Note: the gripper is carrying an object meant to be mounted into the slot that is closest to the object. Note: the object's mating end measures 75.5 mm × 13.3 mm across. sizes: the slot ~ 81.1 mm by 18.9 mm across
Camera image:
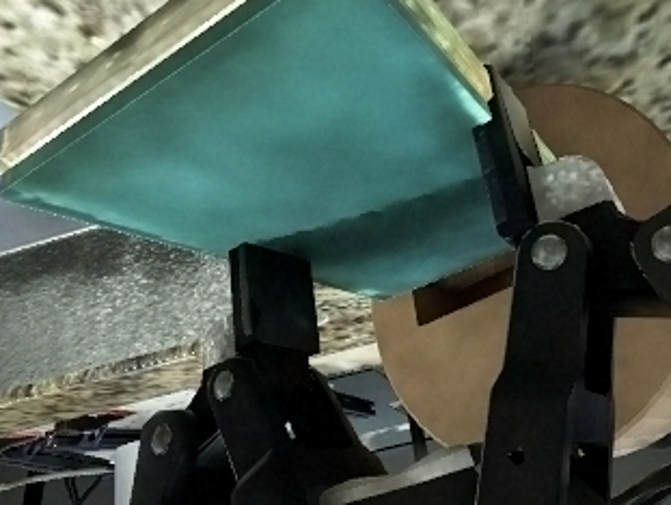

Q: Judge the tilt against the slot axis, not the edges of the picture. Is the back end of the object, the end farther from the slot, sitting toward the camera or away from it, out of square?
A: Toward the camera
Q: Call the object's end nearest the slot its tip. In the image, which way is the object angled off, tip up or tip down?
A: Tip down
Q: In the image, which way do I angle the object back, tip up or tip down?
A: Tip up
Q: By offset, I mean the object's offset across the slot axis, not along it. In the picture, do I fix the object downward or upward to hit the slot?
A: Fix it downward in the picture.
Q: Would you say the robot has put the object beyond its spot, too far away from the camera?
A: Yes
